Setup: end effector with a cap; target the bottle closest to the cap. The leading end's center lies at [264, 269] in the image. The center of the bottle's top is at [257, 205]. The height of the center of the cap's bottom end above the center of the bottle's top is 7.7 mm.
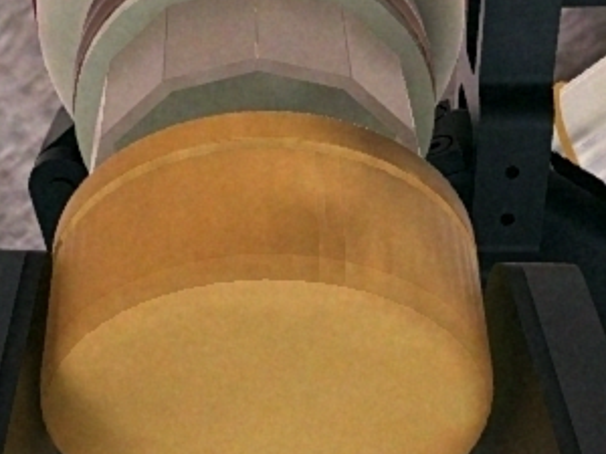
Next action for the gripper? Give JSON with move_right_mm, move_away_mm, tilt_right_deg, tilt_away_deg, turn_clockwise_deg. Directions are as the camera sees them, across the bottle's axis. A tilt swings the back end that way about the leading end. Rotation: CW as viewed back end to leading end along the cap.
{"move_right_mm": -0.4, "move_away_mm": -1.6, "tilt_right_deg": 1, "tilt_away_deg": -7, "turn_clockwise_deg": 0}
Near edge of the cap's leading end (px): [257, 109]
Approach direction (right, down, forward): [-0.02, -0.68, 0.73]
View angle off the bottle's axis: 39 deg
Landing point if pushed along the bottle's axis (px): [261, 218]
